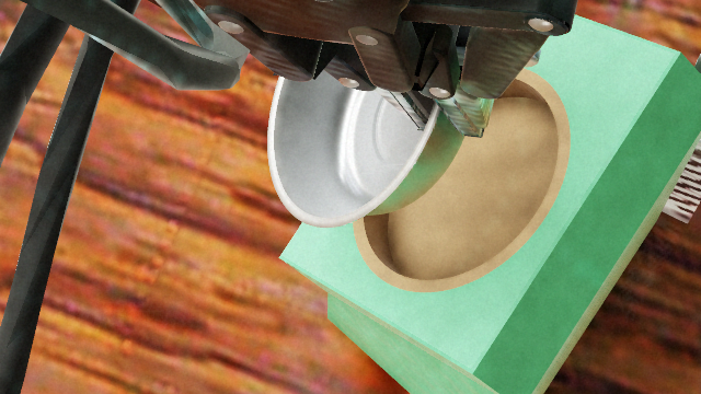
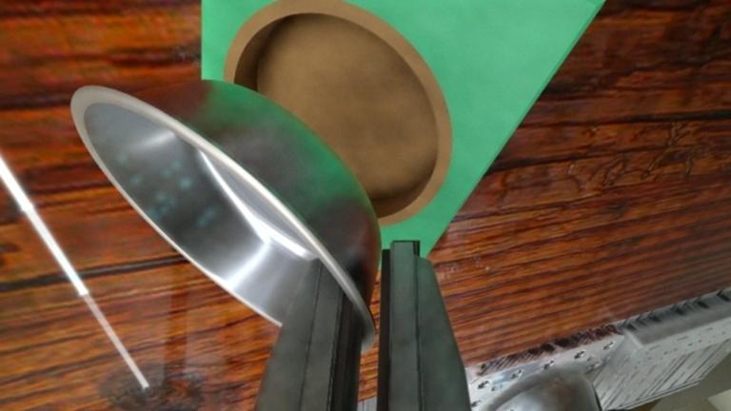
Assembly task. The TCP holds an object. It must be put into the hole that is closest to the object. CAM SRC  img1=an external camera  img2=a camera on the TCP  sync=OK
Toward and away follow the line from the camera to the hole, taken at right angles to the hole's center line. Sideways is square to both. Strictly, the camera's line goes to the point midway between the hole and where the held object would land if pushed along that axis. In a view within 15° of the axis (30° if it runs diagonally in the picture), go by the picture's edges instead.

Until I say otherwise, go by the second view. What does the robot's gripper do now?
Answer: Tilt the object's back end 15° closer to the camera, pivoting on its leading end. Shift the object 4 mm farther from the camera. Then slide it straight in.
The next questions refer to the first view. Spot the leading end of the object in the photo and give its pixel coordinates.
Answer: (411, 116)
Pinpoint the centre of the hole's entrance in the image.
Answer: (457, 175)
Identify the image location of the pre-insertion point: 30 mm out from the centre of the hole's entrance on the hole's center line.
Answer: (400, 126)
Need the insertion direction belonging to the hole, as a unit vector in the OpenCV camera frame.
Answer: [0.58, 0.46, 0.68]
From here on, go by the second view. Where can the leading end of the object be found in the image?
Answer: (284, 181)
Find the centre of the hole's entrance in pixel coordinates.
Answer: (328, 133)
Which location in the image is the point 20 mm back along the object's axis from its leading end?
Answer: (226, 241)
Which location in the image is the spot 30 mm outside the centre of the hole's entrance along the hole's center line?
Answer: (276, 188)
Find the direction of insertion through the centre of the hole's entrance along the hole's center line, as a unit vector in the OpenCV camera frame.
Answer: [0.37, -0.59, 0.71]
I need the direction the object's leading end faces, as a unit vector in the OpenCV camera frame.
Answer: [0.52, -0.68, 0.51]
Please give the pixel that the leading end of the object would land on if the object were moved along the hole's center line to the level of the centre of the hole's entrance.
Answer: (337, 125)
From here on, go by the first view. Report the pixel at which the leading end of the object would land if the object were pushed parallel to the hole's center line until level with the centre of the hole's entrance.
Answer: (469, 166)
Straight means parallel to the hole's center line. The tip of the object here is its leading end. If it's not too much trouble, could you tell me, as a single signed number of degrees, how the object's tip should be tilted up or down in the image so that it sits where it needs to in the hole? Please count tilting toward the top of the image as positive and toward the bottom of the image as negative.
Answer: -15°
